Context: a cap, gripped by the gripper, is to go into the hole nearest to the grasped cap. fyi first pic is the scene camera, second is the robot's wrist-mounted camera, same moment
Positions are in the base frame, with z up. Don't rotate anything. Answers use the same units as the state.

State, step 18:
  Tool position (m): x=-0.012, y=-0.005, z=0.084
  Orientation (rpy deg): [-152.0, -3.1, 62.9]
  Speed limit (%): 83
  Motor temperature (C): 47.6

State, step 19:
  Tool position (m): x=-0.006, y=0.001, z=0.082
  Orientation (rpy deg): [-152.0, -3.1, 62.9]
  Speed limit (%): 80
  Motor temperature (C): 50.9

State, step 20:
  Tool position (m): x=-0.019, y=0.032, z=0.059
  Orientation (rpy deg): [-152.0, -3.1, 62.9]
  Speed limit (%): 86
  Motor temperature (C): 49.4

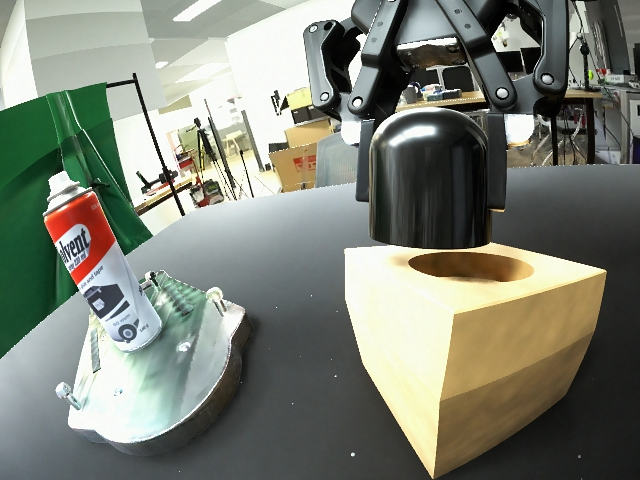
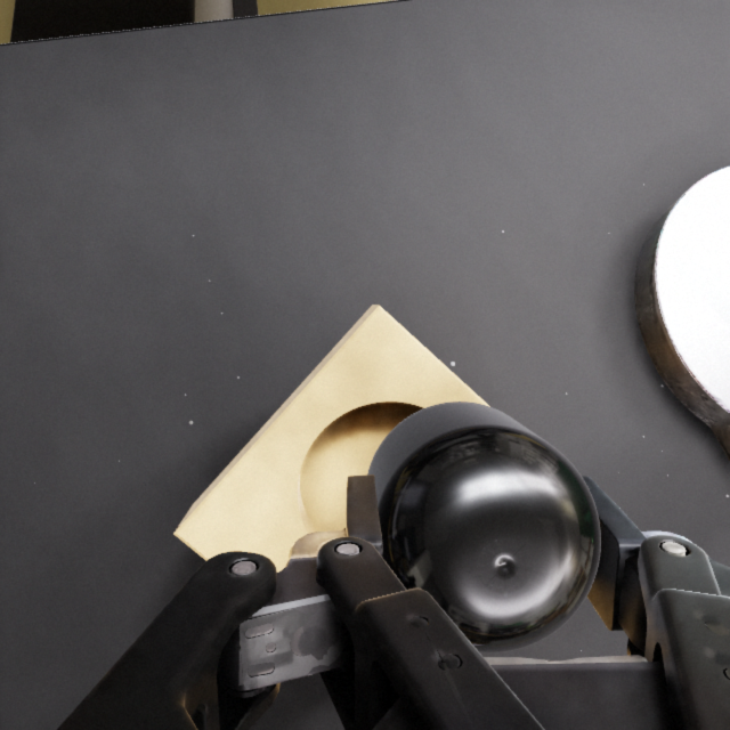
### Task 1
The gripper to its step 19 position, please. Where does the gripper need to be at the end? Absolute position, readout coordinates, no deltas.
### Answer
x=-0.006, y=0.001, z=0.082

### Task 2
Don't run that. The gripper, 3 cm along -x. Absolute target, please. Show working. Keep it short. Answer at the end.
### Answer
Now at x=-0.019, y=0.032, z=0.059
Move by x=-0.030, y=0.000, z=0.000
x: -0.019 - 0.030 = -0.049
y: 0.032 + 0.000 = 0.032
z: 0.059 + 0.000 = 0.059
Answer: x=-0.049, y=0.032, z=0.059
